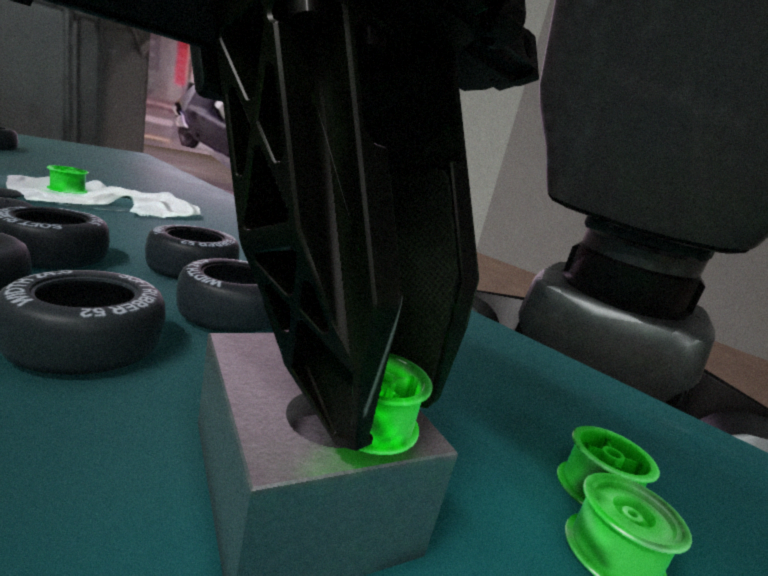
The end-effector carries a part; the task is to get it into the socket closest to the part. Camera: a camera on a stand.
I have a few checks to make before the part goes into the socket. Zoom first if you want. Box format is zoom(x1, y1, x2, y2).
zoom(180, 280, 470, 570)
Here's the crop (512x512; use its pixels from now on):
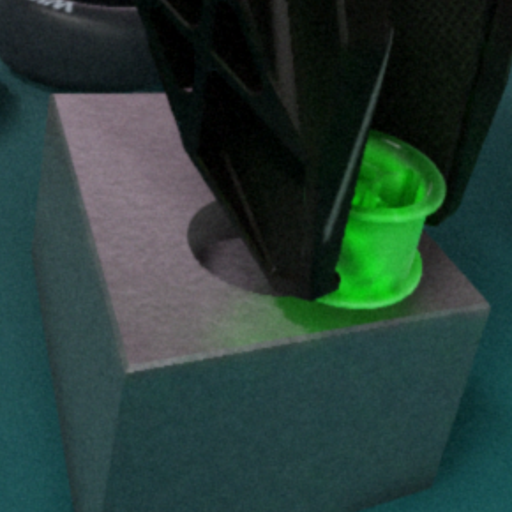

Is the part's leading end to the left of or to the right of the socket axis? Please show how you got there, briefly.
Lower end at (341,252), socket at (271,240)
Gap along the axis ≈ 3.4 mm
Pushed straight in, it lands at (335,274)
Its miss has a component of 69.9 px to the right
Scale that way ≈ 7.85 px/mm
Offset = 69.9 / 7.85 = 8.9 mm
So: right

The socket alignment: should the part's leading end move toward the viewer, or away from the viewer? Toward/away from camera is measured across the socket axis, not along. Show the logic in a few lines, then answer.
Lower end at (341,252), socket at (271,240)
Gap along the axis ≈ 3.4 mm
Pushed straight in, it lands at (335,274)
Its miss has a component of 18.9 px toward the viewer
Scale that way ≈ 4.71 px/mm
Offset = 18.9 / 4.71 = 4.0 mm
So: away

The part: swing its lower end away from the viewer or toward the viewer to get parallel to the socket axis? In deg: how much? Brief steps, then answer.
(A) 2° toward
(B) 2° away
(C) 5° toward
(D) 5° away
If it were straight, the part would be seen about 56° from end-on
It's seen about 54° from end-on
Its top leans 56 - 54 = 2° toward the viewer, so its lower end points away from the viewer
So: A

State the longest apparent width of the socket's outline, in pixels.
168

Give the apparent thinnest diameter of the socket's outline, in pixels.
98

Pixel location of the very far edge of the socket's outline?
(285,197)

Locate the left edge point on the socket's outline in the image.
(190,220)

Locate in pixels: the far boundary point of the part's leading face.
(348,207)

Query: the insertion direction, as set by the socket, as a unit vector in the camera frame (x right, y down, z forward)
[-0.22, 0.93, 0.29]

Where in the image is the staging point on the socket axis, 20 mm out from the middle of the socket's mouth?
(302,102)

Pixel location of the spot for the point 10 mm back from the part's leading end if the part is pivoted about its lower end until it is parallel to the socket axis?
(358,182)
